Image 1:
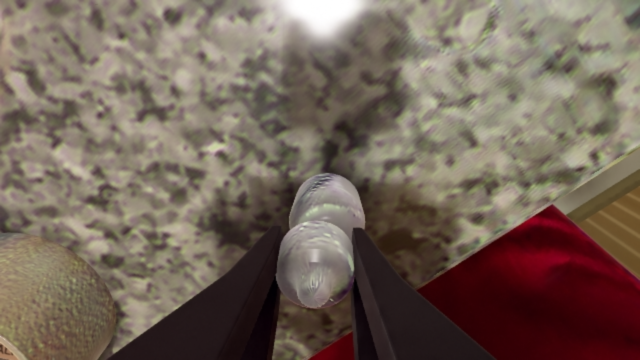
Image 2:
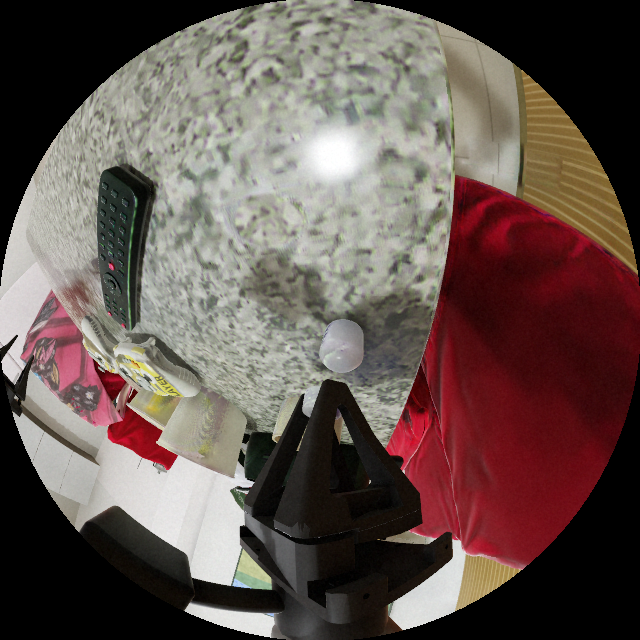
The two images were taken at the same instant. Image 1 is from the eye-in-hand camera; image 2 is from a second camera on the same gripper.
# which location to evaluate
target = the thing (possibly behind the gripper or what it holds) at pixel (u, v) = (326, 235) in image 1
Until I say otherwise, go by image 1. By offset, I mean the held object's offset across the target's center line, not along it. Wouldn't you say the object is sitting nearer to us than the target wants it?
Yes

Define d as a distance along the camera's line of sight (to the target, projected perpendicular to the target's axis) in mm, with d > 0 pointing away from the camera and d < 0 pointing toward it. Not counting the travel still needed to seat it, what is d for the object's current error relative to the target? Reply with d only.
-5.5

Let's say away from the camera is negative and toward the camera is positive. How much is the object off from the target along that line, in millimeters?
+5.5 mm

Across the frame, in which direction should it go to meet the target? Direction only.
right

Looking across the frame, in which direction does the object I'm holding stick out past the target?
To the left.

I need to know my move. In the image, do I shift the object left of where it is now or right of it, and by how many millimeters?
Right of it, 3.0 mm
